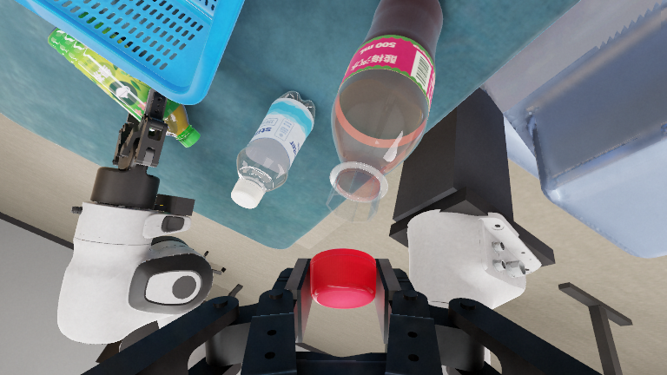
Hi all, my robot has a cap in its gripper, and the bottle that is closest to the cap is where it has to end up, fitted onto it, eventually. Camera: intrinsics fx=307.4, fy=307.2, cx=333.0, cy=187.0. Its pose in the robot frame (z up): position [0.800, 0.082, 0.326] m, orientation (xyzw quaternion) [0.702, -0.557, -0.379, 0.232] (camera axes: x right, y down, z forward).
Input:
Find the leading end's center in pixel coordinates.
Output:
(343, 263)
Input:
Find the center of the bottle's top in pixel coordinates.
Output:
(350, 208)
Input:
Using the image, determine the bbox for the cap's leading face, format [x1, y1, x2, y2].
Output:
[310, 247, 375, 276]
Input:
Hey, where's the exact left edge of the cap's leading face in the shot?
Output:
(310, 261)
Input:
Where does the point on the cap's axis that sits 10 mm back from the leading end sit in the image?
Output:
(343, 283)
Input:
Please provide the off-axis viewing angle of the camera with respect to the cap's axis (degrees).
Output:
65
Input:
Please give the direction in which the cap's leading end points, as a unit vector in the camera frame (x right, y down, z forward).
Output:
[0.02, -0.78, 0.63]
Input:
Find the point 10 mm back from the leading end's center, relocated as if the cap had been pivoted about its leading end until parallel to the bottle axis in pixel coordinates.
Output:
(337, 282)
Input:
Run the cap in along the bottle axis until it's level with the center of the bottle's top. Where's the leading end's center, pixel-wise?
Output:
(354, 223)
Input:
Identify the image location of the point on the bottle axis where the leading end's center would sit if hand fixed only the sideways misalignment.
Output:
(338, 249)
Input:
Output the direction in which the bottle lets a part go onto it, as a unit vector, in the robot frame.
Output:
[0.00, 0.00, -1.00]
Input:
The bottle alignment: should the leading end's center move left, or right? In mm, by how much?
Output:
3.9 mm left
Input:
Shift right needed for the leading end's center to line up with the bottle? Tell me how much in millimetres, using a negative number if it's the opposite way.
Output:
-3.9
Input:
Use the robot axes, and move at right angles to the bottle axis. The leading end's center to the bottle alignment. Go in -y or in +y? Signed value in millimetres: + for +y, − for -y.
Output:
+3.8
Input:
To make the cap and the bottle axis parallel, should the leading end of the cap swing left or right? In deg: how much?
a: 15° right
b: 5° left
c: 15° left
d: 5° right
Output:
a
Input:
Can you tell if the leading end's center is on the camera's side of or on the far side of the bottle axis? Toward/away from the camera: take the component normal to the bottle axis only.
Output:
far side
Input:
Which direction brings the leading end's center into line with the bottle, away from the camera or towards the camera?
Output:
towards
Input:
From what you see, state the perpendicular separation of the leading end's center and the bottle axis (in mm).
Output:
13.2
